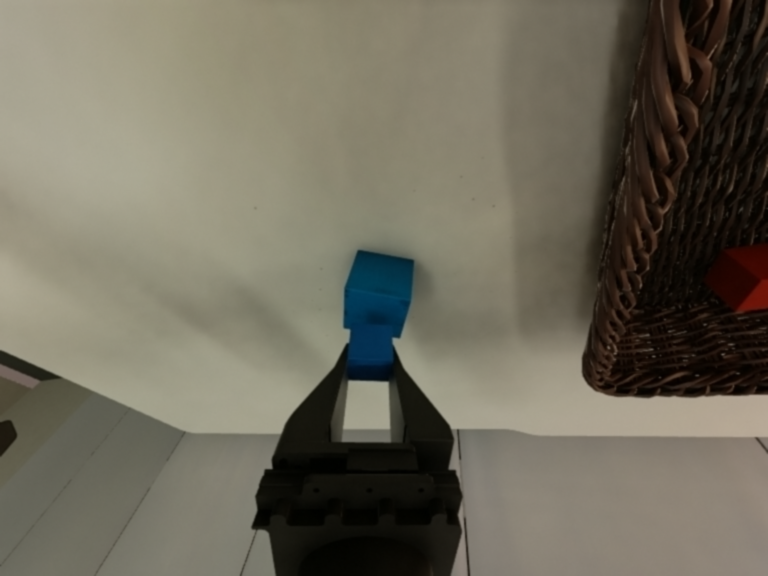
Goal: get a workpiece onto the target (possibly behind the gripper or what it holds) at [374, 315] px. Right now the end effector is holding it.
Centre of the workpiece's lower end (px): [370, 336]
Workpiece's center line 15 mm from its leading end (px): [369, 353]
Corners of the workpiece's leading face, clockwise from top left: [350, 322], [392, 324], [387, 347], [350, 346]
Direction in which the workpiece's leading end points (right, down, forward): [-0.01, -0.69, 0.72]
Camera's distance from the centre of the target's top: 20.8 cm
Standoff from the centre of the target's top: 18.1 mm
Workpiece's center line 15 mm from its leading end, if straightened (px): [366, 353]
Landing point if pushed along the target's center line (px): [374, 317]

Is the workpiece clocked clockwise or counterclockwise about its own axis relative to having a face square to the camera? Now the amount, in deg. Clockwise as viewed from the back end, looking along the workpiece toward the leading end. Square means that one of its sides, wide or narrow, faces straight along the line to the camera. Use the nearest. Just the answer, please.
2 degrees clockwise

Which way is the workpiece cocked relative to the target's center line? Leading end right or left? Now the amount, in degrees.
8 degrees left

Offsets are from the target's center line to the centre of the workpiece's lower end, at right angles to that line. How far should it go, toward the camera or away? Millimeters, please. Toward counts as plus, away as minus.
+2.0 mm

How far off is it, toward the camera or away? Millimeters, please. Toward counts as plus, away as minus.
-2.0 mm

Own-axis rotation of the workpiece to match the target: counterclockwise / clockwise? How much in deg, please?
2 degrees clockwise
